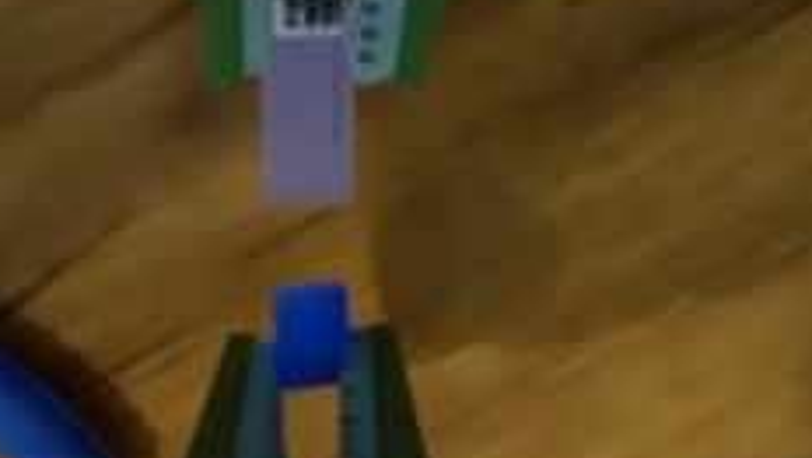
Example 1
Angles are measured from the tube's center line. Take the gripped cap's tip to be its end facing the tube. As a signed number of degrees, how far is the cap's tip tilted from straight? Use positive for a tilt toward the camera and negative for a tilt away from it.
-9°

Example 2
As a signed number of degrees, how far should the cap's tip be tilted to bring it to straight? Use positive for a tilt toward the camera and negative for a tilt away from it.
+9°

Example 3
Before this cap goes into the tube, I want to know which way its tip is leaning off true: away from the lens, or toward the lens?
Away from the lens
